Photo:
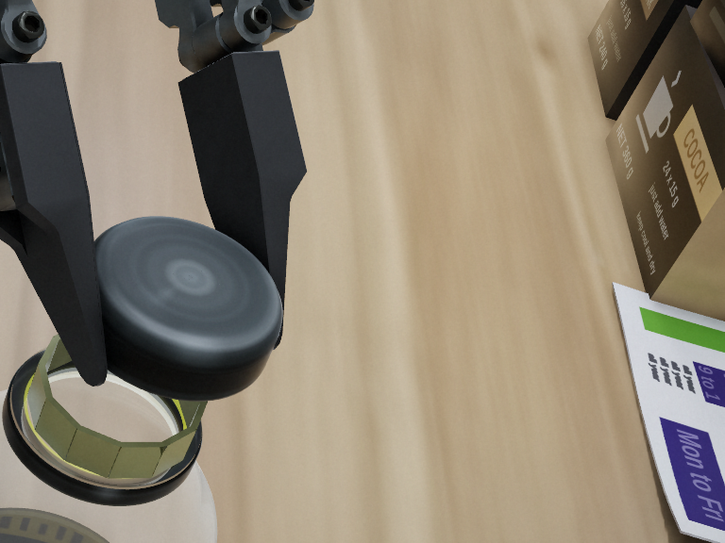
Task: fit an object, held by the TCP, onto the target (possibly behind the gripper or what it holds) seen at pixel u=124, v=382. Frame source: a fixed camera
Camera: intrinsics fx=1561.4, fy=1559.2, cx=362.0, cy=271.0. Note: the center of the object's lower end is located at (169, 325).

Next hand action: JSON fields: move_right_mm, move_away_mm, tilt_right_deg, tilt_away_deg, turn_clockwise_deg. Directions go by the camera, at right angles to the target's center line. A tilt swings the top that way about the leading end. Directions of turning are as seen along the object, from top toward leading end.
{"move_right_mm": -4.1, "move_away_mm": -1.2, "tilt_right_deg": -1, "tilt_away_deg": 0, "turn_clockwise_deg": 0}
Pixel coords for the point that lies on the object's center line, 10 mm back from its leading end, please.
(185, 289)
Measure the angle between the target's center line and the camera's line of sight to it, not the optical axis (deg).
46
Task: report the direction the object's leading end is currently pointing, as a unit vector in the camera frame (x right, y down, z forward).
[-0.38, 0.72, 0.59]
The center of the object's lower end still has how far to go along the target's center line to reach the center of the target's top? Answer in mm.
18 mm
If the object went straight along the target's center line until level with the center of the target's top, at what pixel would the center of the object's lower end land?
(144, 386)
